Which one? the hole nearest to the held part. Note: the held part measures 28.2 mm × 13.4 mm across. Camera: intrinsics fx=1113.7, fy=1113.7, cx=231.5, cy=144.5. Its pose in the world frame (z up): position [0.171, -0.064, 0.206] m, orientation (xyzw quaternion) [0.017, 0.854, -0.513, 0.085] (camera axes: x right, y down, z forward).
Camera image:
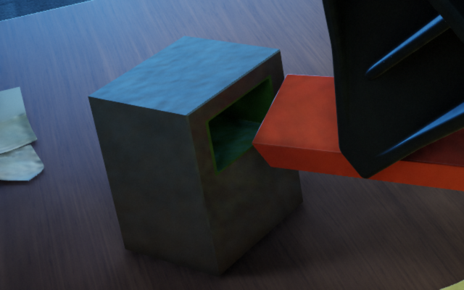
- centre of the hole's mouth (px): (243, 124)
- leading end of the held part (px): (278, 120)
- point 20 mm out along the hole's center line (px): (294, 134)
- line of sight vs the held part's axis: 53°
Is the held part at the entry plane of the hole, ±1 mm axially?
no
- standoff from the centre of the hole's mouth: 0.9 cm
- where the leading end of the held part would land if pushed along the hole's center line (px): (255, 115)
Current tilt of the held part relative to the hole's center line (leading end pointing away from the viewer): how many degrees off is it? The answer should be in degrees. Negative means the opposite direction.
3
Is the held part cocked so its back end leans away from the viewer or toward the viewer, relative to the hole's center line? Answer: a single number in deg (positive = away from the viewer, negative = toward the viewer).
-3
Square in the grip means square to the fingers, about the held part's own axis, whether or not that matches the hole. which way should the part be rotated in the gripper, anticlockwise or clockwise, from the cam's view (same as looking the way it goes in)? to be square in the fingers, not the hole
clockwise
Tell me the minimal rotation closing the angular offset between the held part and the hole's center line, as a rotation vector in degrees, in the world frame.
[-3, -4, 1]
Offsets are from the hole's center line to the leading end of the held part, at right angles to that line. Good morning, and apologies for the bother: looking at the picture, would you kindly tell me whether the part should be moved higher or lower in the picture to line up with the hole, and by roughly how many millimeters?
Lower, by 3 mm
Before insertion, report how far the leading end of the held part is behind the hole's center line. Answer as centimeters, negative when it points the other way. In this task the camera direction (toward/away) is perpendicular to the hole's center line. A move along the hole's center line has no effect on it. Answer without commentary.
0.5
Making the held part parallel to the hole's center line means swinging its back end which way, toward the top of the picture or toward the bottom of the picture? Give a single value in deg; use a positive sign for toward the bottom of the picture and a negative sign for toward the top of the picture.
4
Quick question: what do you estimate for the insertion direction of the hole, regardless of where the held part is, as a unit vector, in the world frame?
[0.83, -0.55, 0.00]
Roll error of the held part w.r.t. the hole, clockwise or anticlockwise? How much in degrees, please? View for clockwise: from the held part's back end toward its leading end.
28° anticlockwise
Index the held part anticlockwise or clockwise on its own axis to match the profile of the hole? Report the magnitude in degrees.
28° clockwise
